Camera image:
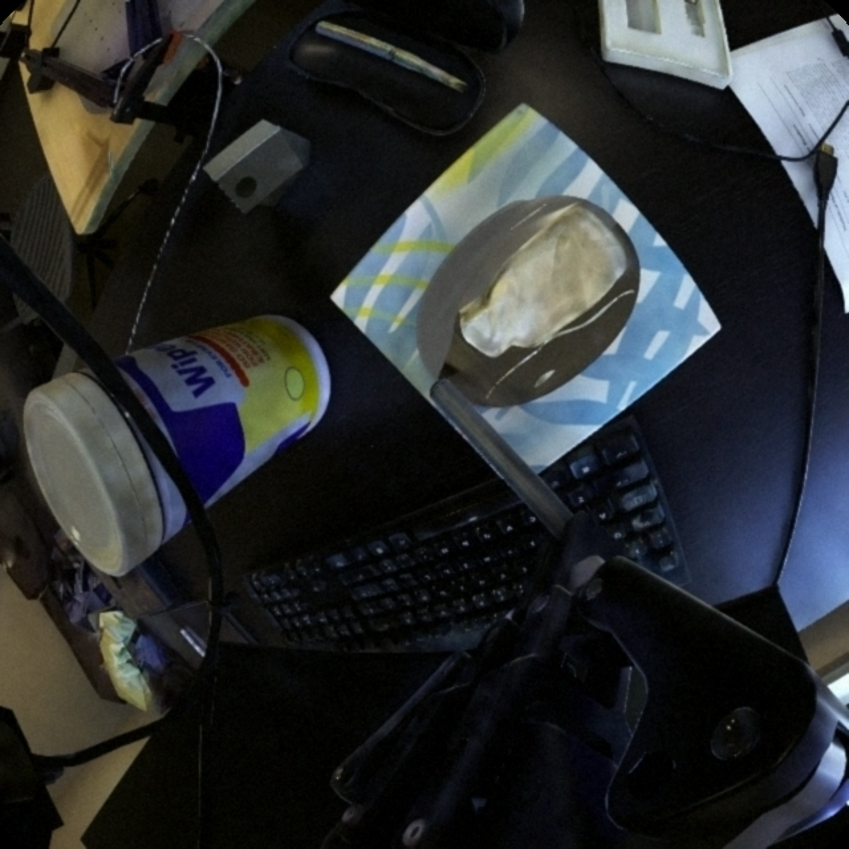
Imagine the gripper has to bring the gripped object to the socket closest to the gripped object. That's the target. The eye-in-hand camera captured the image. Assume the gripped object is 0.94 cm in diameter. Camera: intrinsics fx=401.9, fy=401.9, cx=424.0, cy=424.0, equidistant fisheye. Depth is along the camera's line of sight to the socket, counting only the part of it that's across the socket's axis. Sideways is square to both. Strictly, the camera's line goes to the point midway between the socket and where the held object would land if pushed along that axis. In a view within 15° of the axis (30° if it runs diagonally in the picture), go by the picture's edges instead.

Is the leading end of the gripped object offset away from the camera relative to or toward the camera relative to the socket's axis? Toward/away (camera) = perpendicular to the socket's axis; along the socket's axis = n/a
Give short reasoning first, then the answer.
Leading end at [435, 384], socket at [246, 187]
Gap along the axis ≈ 185.5 mm
Pushed straight in, it lands at [240, 187]
Its miss has a component of 4.2 px toward the camera
Scale that way ≈ 1.27 px/mm
Offset = 4.2 / 1.27 = 3.3 mm
=> toward
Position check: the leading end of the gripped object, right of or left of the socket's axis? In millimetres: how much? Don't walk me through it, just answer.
left, 2.4 mm
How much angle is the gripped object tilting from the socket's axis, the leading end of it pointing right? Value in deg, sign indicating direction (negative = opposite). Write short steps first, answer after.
Leading end at [435, 384]
50 mm back along its center line: [530, 488]
If it were straight, that would be at [531, 488]
The difference has a component of 1.0 px left
At about 3.0 px/mm, that's 1.0 / 3.0 = 0.3 mm
Its back end leans asin(0.3 / 50) = 0° that way
=> 0
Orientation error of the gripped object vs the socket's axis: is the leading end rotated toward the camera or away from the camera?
away
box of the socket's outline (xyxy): [235, 176, 256, 198]
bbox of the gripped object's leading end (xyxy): [426, 376, 444, 393]
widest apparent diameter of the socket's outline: 24 px
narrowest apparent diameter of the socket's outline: 19 px
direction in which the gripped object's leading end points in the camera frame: [-0.62, -0.71, 0.32]
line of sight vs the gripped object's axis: 68 deg
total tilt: 2 deg
